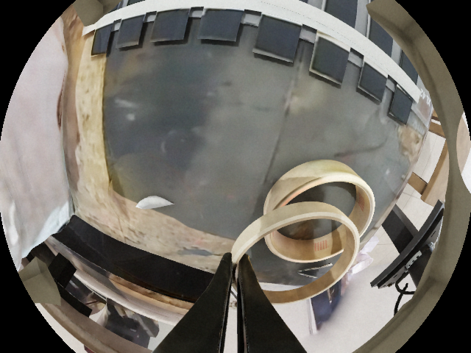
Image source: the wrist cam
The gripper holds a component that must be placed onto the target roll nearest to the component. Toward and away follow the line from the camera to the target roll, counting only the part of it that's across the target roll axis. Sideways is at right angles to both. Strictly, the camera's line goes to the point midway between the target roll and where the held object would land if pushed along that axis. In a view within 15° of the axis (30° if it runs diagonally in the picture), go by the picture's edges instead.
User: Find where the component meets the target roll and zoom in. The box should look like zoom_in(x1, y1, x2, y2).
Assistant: zoom_in(200, 83, 470, 353)
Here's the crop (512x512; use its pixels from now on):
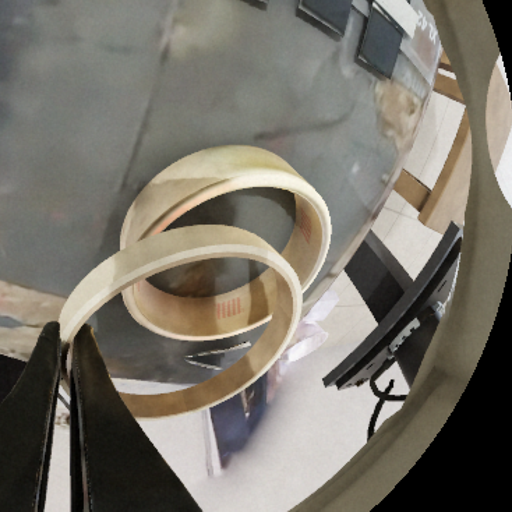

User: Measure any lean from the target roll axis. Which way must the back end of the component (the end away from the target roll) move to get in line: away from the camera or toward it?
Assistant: Away from the camera

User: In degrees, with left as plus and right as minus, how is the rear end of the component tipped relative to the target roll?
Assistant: -9.1°

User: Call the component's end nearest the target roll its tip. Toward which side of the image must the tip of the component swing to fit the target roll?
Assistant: Right
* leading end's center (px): (179, 333)
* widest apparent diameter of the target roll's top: 224 px
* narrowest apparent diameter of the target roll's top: 147 px
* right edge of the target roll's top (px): (332, 234)
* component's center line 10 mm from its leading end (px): (186, 353)
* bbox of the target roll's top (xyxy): [121, 174, 330, 341]
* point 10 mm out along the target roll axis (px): (242, 296)
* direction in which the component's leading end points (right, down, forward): [0.03, -0.29, 0.96]

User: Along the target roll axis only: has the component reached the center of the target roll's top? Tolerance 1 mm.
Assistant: no
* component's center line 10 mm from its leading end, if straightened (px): (183, 356)
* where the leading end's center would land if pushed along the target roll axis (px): (173, 295)
